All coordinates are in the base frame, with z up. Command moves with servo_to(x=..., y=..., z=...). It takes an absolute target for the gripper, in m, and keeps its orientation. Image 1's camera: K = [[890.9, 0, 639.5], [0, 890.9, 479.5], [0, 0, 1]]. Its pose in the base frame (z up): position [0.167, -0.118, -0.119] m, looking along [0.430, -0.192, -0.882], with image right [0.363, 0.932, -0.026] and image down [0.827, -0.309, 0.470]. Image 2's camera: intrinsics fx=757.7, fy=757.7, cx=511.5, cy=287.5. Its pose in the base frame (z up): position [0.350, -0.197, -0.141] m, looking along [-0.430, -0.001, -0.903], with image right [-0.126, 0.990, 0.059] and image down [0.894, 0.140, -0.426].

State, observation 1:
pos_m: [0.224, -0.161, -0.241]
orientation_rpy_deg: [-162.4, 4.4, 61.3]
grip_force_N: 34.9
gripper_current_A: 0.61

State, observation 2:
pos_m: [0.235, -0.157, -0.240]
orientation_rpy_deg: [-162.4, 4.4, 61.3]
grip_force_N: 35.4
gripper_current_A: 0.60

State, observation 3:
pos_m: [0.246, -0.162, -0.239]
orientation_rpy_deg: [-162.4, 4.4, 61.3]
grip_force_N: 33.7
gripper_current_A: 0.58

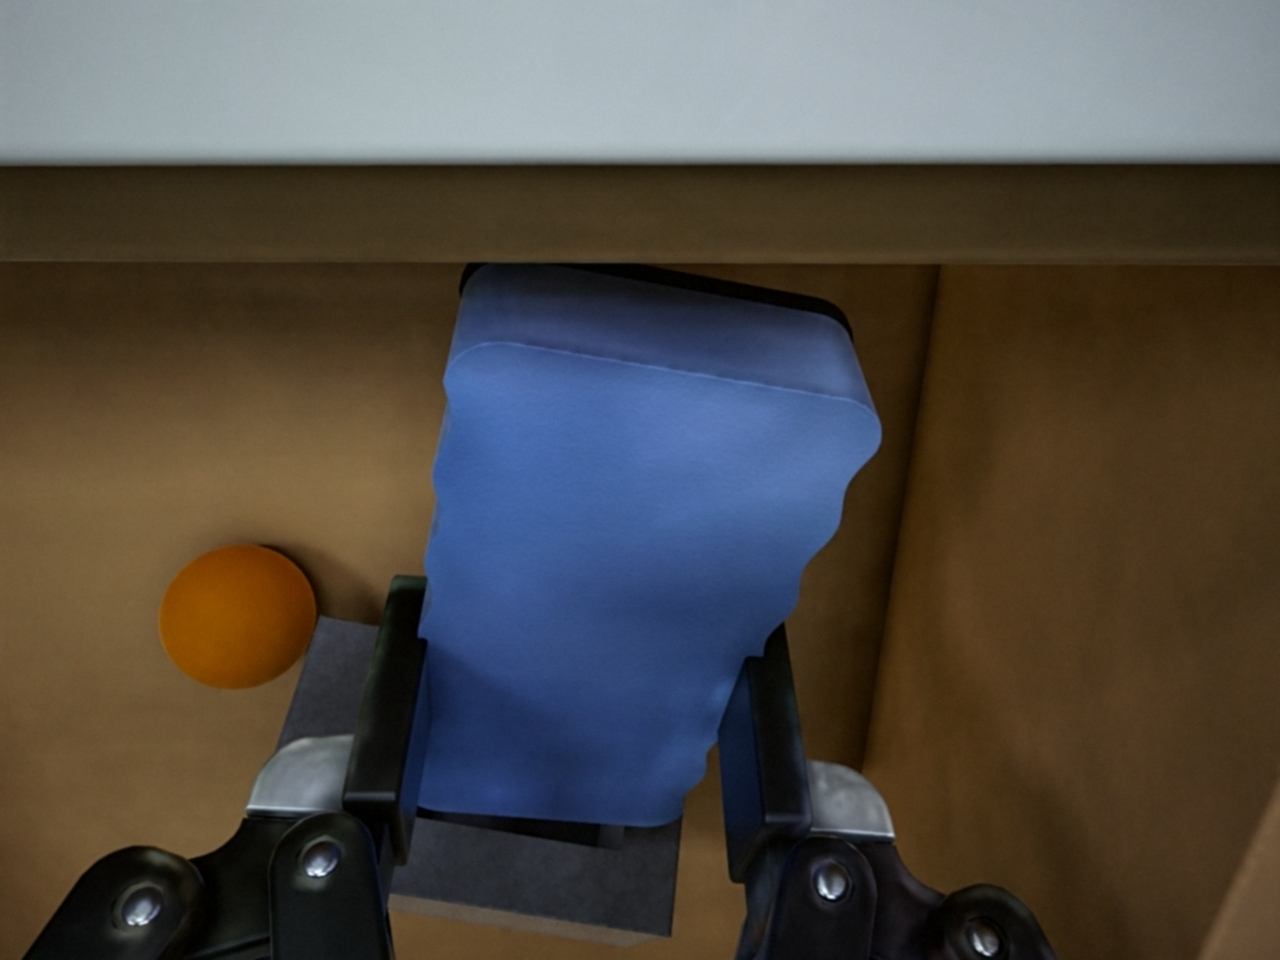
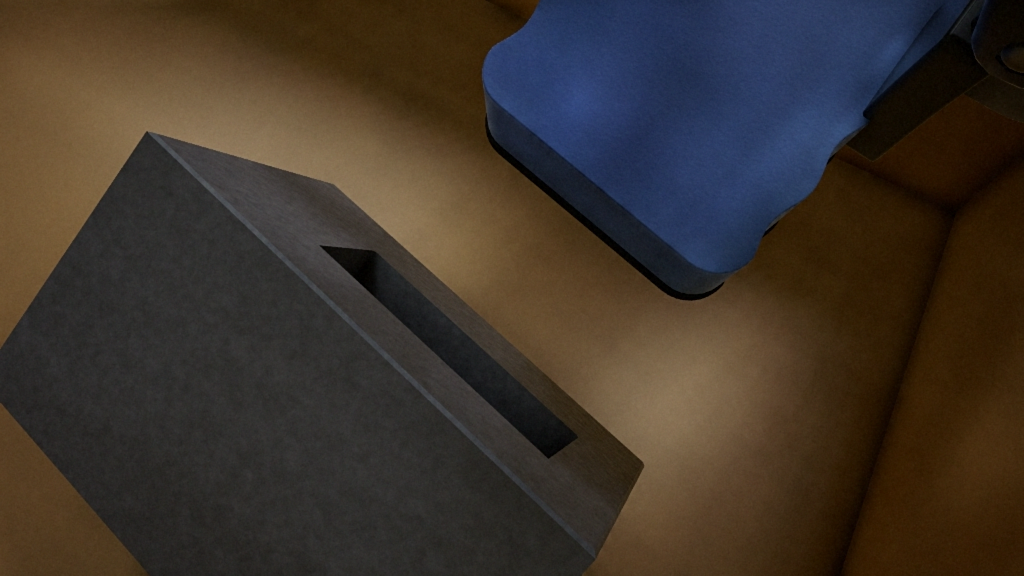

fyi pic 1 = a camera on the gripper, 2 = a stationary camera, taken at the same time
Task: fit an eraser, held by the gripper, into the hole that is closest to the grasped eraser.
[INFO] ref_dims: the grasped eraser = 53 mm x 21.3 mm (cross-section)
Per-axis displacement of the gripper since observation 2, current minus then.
[0.011, -0.005, 0.001]
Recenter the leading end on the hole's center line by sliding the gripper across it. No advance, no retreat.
servo_to(x=0.243, y=-0.164, z=-0.242)
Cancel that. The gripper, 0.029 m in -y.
servo_to(x=0.246, y=-0.191, z=-0.239)
